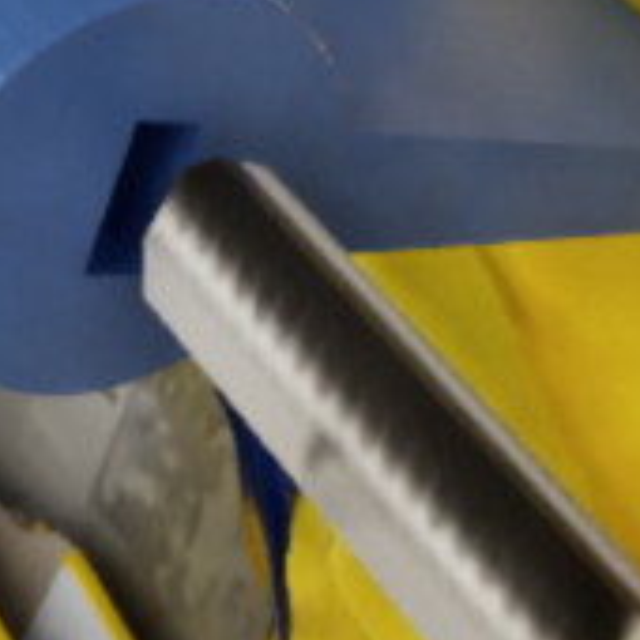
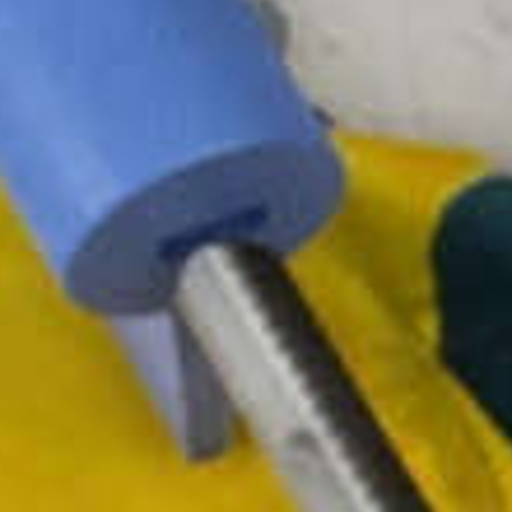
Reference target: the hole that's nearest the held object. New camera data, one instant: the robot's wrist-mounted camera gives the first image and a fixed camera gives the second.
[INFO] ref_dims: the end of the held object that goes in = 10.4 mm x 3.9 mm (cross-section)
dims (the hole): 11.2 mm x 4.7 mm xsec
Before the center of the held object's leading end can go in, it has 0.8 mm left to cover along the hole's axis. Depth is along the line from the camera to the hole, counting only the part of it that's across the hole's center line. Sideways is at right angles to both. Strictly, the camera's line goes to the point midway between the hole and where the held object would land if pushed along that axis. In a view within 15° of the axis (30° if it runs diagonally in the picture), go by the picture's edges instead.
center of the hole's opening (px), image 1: (142, 199)
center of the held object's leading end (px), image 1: (187, 209)
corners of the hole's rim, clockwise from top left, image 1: (137, 121), (201, 122), (146, 273), (82, 276)
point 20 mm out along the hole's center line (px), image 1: (311, 374)
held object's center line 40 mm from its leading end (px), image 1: (527, 600)
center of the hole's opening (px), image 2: (213, 233)
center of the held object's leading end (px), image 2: (214, 255)
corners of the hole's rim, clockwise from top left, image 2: (158, 241), (266, 203), (264, 226), (160, 264)
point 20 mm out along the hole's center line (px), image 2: (313, 401)
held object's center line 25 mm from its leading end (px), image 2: (335, 459)
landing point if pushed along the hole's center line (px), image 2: (210, 249)
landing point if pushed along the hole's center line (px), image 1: (180, 203)

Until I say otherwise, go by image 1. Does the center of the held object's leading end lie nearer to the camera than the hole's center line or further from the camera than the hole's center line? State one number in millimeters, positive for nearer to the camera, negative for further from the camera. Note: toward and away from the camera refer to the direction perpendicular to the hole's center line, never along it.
-2.6

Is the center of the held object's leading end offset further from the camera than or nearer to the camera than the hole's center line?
further

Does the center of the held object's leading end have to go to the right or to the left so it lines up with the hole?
left

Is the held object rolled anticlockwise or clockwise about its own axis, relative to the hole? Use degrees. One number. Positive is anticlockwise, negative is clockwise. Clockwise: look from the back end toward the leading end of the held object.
-8

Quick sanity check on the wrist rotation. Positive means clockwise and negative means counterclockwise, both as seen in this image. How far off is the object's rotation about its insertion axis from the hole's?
8°

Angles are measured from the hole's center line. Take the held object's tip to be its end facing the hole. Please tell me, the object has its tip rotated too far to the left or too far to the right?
Too far to the right.

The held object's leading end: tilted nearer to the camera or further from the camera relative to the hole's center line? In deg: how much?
further, 2 degrees

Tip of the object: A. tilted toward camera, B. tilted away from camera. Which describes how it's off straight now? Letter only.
B

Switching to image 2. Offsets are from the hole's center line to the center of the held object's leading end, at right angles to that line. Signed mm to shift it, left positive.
-1.0 mm

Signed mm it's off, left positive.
1.0 mm
